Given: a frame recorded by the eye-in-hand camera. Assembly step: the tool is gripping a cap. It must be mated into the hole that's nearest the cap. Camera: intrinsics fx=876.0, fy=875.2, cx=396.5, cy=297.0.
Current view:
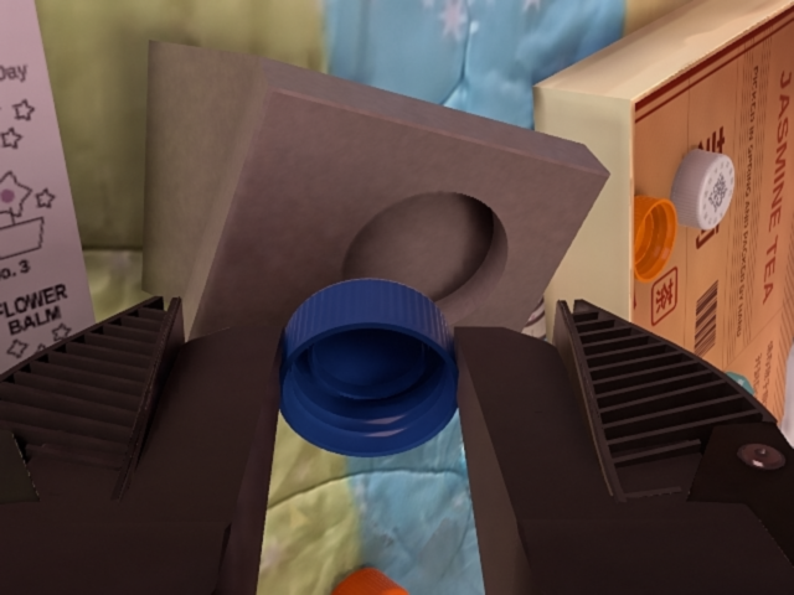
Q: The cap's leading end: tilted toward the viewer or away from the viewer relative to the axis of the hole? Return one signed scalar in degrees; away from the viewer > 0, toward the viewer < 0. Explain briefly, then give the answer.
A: Leading end at [368, 341]
10 mm back along its center line: [368, 378]
If it were straight, that would be at [381, 377]
The difference has a component of 3.1 px toward the viewer
At about 4.03 px/mm, that's 3.1 / 4.03 = 0.8 mm
Its back end leans asin(0.8 / 10) = 5° that way, so its leading end points away from the viewer
So: +5
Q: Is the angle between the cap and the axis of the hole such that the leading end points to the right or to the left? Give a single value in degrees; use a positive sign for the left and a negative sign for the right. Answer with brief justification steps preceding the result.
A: Leading end at [368, 341]
10 mm back along its center line: [368, 378]
If it were straight, that would be at [381, 377]
The difference has a component of 11.6 px to the left
At about 5.66 px/mm, that's 11.6 / 5.66 = 2.0 mm
Its back end leans asin(2.0 / 10) = 12° that way, so its leading end points to the right
So: -12
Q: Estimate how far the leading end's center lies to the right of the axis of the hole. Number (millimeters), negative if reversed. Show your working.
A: Leading end at [368, 341], hole at [426, 266]
Gap along the axis ≈ 11.8 mm
Pushed straight in, it lands at [354, 303]
Its miss has a component of 80.4 px to the left
Scale that way ≈ 5.12 px/mm
Offset = 80.4 / 5.12 = 15.7 mm
So: -15.7
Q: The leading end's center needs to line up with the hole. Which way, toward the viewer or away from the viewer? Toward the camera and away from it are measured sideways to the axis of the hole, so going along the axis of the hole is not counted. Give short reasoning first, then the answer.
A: Leading end at [368, 341], hole at [426, 266]
Gap along the axis ≈ 11.8 mm
Pushed straight in, it lands at [354, 303]
Its miss has a component of 5.5 px away from the viewer
Scale that way ≈ 3.94 px/mm
Offset = 5.5 / 3.94 = 1.4 mm
So: Toward
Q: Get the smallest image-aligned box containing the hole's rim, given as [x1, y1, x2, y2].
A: [341, 191, 508, 334]
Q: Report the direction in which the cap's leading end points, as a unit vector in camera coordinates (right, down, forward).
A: [-0.04, -0.61, 0.79]
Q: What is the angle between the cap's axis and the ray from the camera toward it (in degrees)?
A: 40
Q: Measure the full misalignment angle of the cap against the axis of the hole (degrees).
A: 13
